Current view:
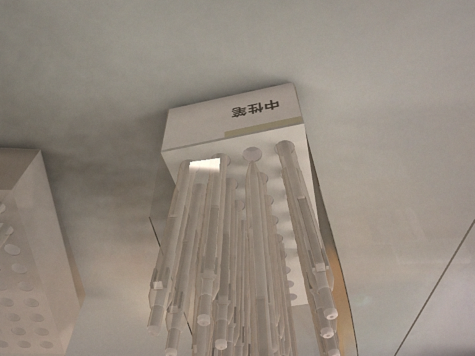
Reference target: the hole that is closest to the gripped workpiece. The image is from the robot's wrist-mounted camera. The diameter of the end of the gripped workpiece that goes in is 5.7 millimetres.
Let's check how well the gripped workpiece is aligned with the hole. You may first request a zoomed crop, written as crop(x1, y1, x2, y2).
crop(210, 110, 310, 210)
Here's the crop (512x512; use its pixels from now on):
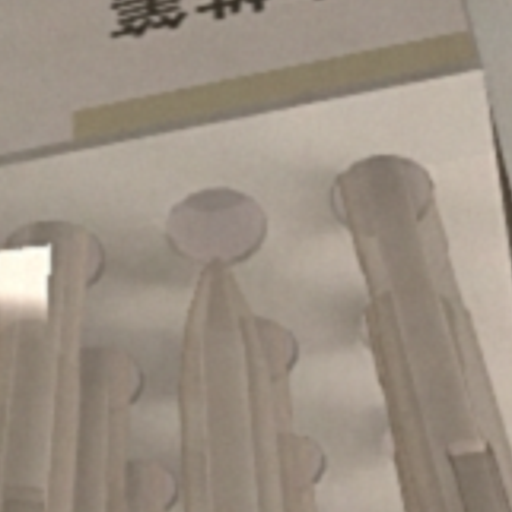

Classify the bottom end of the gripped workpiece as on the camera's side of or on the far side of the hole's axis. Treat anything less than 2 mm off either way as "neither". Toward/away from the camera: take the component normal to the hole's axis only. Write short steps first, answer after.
Leading end at (215, 257), hole at (216, 228)
Gap along the axis ≈ 1.4 mm
Pushed straight in, it lands at (215, 249)
Its miss has a component of 20.3 px away from the camera
Scale that way ≈ 7.55 px/mm
Offset = 20.3 / 7.55 = 2.7 mm
Answer: far side

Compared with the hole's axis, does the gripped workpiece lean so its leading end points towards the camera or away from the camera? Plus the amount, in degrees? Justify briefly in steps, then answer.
Leading end at (215, 257)
30 mm back along its center line: (230, 467)
If it were straight, that would be at (232, 463)
The difference has a component of 4.2 px away from the camera
At about 7.65 px/mm, that's 4.2 / 7.65 = 0.5 mm
Its rear end leans asin(0.5 / 30) = 1° that way, so its leading end points towards the camera
Answer: 1 degree towards

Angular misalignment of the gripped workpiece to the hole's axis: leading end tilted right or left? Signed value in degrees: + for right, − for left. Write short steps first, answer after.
Leading end at (215, 257)
30 mm back along its center line: (230, 467)
If it were straight, that would be at (232, 463)
The difference has a component of 2.4 px left
At about 10.91 px/mm, that's 2.4 / 10.91 = 0.2 mm
Its rear end leans asin(0.2 / 30) = 0° that way
Answer: 0

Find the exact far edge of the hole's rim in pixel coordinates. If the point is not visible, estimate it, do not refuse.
(219, 264)

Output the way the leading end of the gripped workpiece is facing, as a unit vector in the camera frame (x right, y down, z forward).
[-0.02, -0.68, 0.73]

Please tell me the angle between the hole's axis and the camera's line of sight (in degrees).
38

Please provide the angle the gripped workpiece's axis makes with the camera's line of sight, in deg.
40
